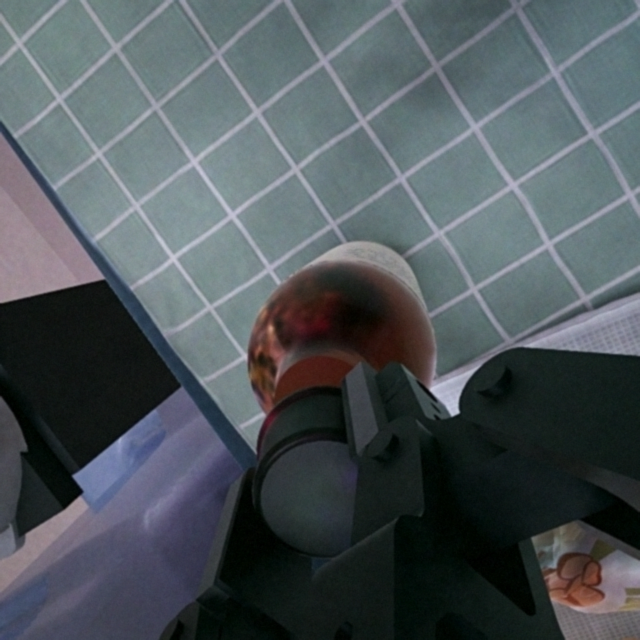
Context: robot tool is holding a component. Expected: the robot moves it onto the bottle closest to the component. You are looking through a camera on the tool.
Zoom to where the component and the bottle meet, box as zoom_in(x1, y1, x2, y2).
zoom_in(240, 290, 490, 540)
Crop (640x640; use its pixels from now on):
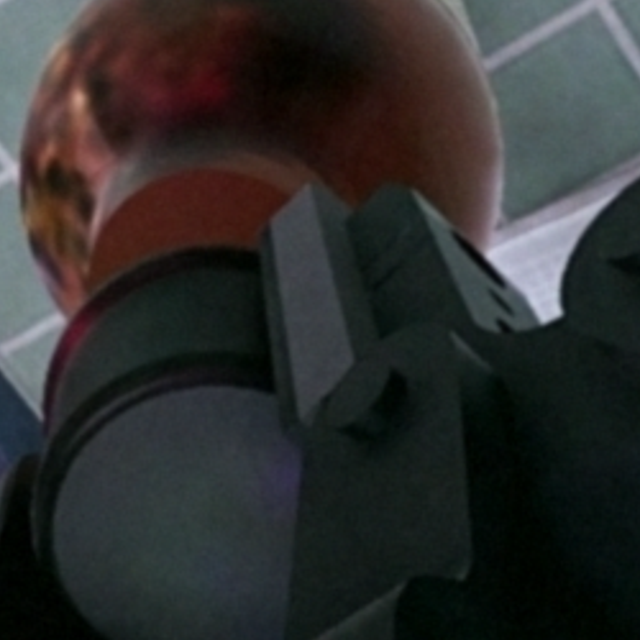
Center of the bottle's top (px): (214, 294)
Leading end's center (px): (218, 406)
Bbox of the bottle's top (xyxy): [86, 168, 346, 413]
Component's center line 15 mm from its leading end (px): (218, 494)
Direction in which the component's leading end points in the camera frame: [0.01, -0.24, 0.97]
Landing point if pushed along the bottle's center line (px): (228, 371)
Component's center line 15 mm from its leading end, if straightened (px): (195, 490)

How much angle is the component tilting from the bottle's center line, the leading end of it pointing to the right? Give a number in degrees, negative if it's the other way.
-7.5

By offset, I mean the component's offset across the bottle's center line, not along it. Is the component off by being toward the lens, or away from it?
Away from the lens, 8 mm.

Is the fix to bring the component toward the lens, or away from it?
Toward the lens, 8 mm.

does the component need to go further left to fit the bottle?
yes

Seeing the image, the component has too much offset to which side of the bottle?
The right
